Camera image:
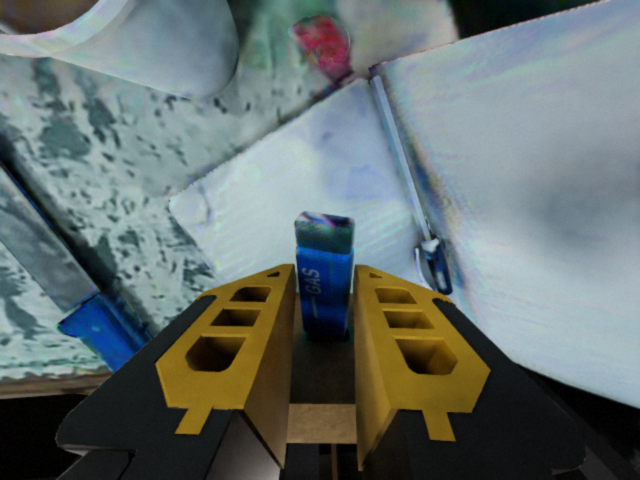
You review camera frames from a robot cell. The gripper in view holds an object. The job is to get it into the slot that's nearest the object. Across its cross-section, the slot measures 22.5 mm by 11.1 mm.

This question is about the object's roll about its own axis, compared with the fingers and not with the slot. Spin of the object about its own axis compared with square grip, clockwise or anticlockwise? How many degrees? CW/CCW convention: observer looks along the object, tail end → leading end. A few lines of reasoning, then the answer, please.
Across its leading end, its midline runs from (305, 324) to (344, 335)
Square in the fingers, that would run from (304, 329) to (344, 330)
So it's rolled about 15° clockwise
Final answer: clockwise, 15 degrees
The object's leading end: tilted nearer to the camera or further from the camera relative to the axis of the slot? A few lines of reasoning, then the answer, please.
If it were straight, the object would be seen about 49° from end-on
It's seen about 32° from end-on
Its tail end leans 49 - 32 = 17° nearer to the camera, so its leading end points further from the camera
Final answer: further
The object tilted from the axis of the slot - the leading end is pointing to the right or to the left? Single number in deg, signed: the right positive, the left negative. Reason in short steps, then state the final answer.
Leading end at (324, 330)
50 mm back along its center line: (324, 256)
If it were straight, that would be at (327, 238)
The difference has a component of 1.5 px to the left
At about 2.43 px/mm, that's 1.5 / 2.43 = 0.6 mm
Its tail end leans asin(0.6 / 50) = 1° that way, so its leading end points to the right
Final answer: +1
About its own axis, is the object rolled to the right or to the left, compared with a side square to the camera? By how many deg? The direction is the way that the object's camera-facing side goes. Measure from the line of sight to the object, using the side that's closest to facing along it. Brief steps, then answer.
Across its leading end, its midline runs from (305, 324) to (344, 335)
Square to the camera, that would run from (304, 329) to (344, 330)
So it's rolled about 16° to the left
Final answer: left, 16 degrees
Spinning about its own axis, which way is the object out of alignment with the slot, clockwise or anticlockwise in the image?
It's out clockwise.
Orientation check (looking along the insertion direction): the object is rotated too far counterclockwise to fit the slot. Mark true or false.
False
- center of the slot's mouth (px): (327, 333)
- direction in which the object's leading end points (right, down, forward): [0.01, 0.81, 0.59]
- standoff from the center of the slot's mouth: 1.9 mm
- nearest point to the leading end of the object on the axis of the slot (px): (327, 330)
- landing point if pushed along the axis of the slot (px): (324, 333)
